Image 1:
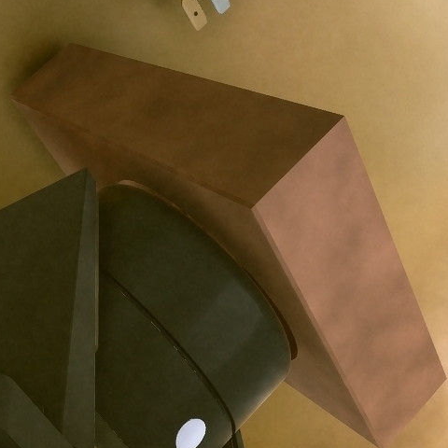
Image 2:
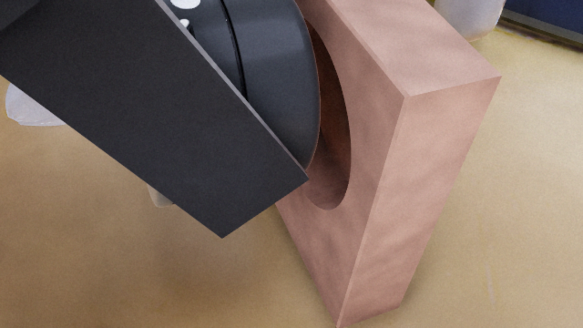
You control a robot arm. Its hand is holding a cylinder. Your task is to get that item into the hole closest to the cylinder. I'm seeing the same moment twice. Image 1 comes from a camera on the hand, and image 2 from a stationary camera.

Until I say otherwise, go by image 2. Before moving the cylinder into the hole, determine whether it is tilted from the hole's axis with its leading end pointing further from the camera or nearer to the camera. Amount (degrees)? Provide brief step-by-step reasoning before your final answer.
If it were straight, the cylinder would be seen about 70° from end-on
It's seen about 71° from end-on
Its rear end leans 71 - 70 = 1° further from the camera, so its leading end points nearer to the camera
Answer: Nearer, 1°

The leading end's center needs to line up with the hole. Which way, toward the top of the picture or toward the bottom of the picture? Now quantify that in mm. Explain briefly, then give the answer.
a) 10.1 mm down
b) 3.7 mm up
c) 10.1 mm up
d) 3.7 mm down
Leading end at [284, 81], hole at [304, 114]
Gap along the axis ≈ 3.6 mm
Pushed straight in, it lands at [296, 79]
Its miss has a component of 36.1 px toward the top of the picture
Scale that way ≈ 3.56 px/mm
Offset = 36.1 / 3.56 = 10.1 mm
Answer: a

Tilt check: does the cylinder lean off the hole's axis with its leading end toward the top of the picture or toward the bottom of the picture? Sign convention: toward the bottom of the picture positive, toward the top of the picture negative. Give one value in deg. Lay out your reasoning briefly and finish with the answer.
Leading end at [284, 81]
10 mm back along its center line: [250, 85]
If it were straight, that would be at [251, 87]
The difference has a component of 2.0 px toward the top of the picture
At about 3.68 px/mm, that's 2.0 / 3.68 = 0.5 mm
Its rear end leans asin(0.5 / 10) = 3° that way, so its leading end points toward the bottom of the picture
Answer: +3
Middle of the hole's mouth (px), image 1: [201, 271]
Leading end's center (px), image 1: [197, 274]
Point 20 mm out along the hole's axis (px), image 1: [140, 332]
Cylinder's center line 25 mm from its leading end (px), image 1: [114, 355]
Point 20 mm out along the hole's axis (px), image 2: [237, 129]
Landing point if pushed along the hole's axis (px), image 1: [208, 263]
